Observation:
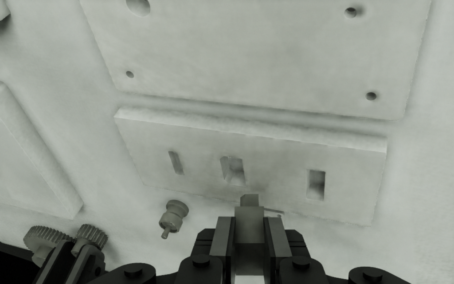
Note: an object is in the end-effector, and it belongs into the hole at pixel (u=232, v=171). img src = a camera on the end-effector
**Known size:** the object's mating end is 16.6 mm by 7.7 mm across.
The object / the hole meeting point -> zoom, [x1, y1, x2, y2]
[180, 104, 360, 284]
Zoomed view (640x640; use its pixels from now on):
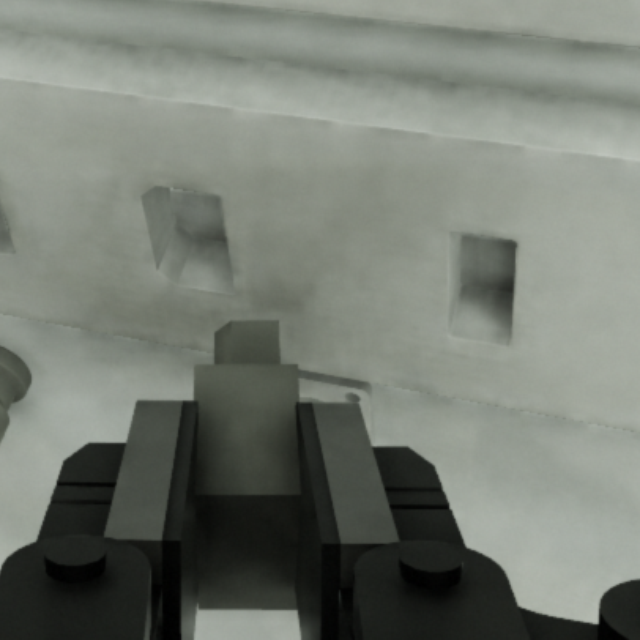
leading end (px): (247, 367)
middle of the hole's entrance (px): (187, 241)
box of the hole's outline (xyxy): [142, 188, 234, 295]
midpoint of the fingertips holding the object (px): (247, 511)
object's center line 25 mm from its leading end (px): (248, 541)
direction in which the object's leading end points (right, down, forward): [0.04, -0.63, 0.77]
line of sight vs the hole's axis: 54°
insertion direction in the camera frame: [0.30, -0.71, 0.64]
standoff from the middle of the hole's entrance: 13.1 mm
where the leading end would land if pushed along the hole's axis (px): (275, 284)

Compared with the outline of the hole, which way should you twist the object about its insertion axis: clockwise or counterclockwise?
Twist it counterclockwise.

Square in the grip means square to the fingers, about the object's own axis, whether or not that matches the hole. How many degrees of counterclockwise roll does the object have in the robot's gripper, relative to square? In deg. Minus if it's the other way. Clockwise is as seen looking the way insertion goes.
1

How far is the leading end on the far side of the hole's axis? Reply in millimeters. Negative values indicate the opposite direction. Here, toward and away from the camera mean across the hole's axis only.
2.2

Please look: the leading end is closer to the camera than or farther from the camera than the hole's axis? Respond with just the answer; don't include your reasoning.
farther

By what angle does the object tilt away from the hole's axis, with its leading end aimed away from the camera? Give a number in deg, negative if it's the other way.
12

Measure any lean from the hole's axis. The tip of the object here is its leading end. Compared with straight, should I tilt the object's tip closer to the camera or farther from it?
Closer to the camera.

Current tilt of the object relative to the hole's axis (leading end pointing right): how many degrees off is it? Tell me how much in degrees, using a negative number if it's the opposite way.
-13

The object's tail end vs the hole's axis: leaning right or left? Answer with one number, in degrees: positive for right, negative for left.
13
